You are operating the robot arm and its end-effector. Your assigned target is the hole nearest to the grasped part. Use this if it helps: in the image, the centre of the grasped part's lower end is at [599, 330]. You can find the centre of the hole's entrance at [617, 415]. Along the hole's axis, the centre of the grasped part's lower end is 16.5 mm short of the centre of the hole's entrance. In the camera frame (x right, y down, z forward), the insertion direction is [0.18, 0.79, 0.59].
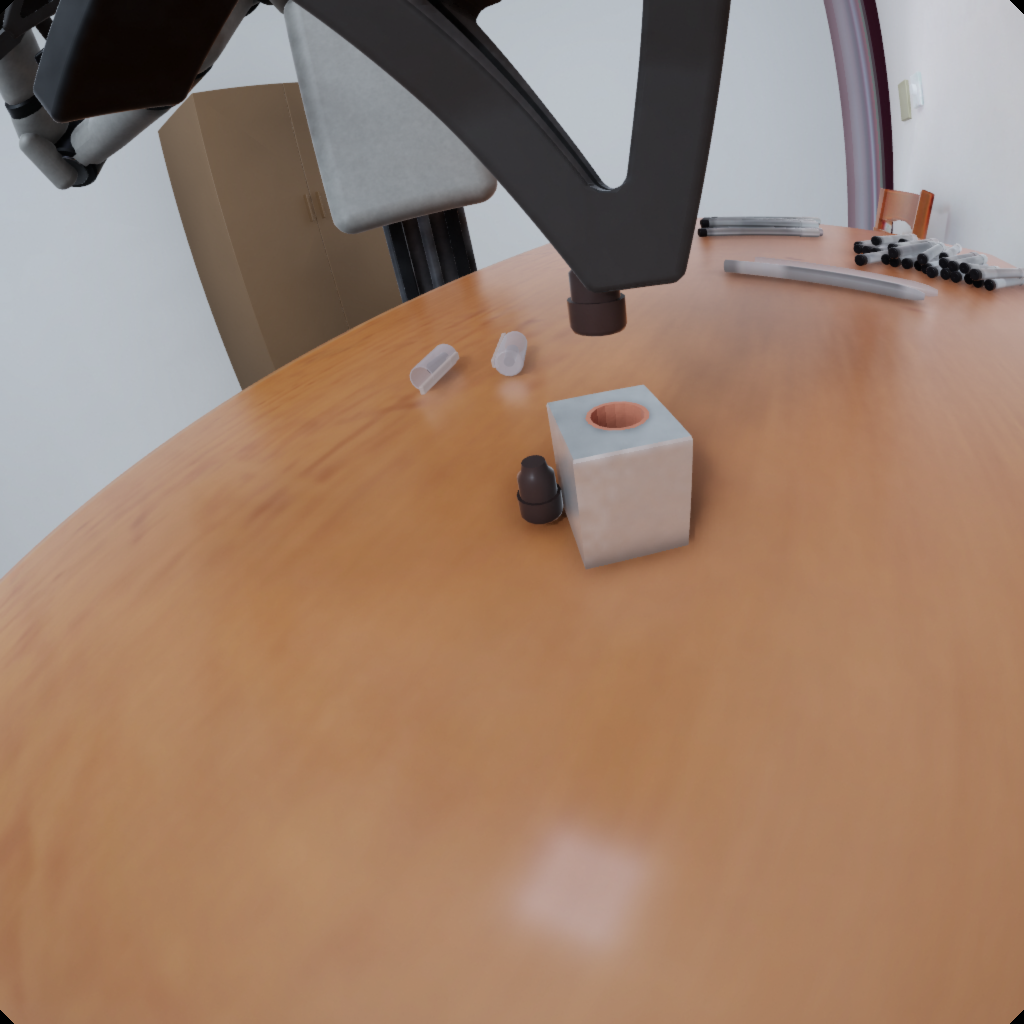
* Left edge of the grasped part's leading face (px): [570, 333]
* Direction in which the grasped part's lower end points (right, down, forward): [0.16, 0.79, 0.59]
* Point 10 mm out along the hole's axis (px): [612, 362]
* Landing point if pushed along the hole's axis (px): [608, 420]

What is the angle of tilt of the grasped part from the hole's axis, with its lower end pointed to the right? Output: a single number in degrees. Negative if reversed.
-1

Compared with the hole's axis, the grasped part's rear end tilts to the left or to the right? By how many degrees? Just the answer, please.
Right, 1°

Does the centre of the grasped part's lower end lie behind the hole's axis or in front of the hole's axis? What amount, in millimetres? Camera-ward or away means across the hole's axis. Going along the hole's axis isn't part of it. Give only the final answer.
In front, 2 mm

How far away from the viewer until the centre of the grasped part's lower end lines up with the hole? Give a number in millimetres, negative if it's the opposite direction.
2
